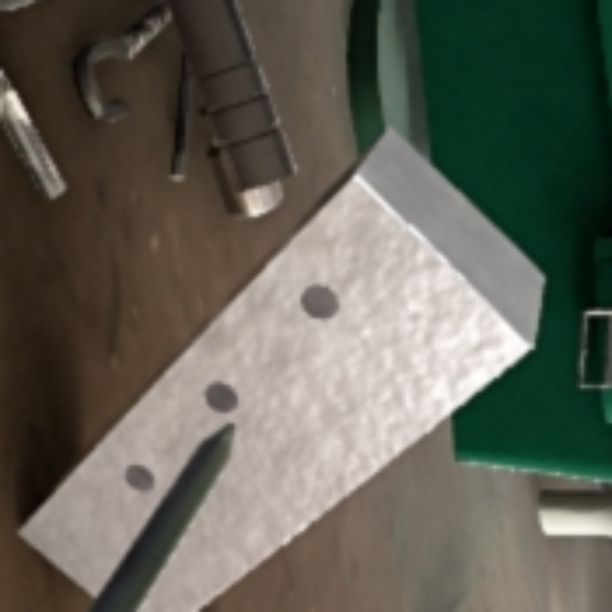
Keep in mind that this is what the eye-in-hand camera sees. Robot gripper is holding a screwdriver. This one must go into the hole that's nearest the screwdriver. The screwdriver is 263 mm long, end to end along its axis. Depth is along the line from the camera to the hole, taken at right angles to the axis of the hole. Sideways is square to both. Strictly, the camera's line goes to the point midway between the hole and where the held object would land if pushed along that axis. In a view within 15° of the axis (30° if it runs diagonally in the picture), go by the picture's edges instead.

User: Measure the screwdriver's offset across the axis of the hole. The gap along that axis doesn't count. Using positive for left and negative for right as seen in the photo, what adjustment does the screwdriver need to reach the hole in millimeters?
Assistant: +4.2 mm
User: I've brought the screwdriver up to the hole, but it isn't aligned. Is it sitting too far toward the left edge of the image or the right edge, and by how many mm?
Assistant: The right edge, 4.2 mm
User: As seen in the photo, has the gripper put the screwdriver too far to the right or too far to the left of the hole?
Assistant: It has put it too far to the right.
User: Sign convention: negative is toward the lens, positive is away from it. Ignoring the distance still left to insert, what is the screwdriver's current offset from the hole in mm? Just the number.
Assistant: -3.9
